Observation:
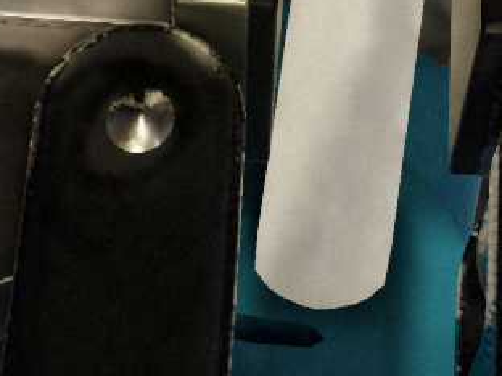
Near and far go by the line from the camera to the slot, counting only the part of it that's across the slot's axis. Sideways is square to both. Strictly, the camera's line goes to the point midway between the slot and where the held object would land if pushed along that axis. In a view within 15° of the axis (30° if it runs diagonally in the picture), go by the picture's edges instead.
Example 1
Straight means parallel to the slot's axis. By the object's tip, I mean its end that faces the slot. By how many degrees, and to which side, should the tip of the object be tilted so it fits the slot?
12° to the left

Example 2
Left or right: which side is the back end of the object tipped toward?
Left

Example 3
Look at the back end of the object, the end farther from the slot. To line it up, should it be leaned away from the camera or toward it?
Toward it

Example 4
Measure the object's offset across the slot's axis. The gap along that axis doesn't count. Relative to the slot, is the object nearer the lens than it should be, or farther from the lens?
Farther

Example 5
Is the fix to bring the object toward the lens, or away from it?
Toward the lens, 5.1 mm.

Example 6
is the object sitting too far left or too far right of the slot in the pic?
too far right

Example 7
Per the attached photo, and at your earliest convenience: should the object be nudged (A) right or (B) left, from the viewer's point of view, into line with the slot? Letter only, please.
B
